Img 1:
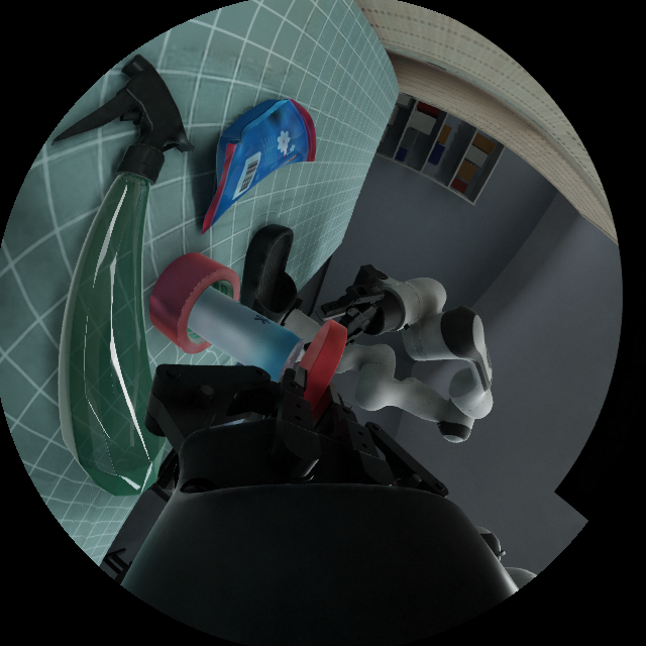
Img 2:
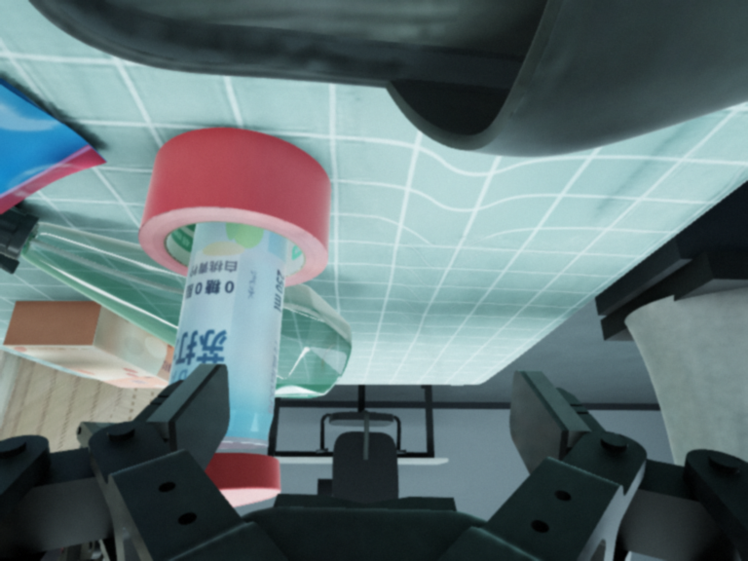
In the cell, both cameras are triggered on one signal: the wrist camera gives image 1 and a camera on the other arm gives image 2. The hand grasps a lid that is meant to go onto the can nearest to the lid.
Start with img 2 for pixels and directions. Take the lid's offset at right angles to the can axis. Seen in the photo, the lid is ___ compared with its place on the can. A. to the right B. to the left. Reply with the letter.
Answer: B
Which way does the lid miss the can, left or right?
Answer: left
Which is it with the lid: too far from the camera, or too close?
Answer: Too far from the camera, 16.9 mm.
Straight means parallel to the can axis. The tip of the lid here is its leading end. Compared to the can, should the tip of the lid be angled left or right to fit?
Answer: Right.
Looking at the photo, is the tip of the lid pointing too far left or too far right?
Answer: It's pointing too far left.
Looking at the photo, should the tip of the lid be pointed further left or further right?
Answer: It should be pointed further right.
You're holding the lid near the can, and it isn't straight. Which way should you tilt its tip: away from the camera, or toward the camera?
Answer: toward
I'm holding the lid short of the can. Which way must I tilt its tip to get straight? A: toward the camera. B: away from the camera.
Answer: A
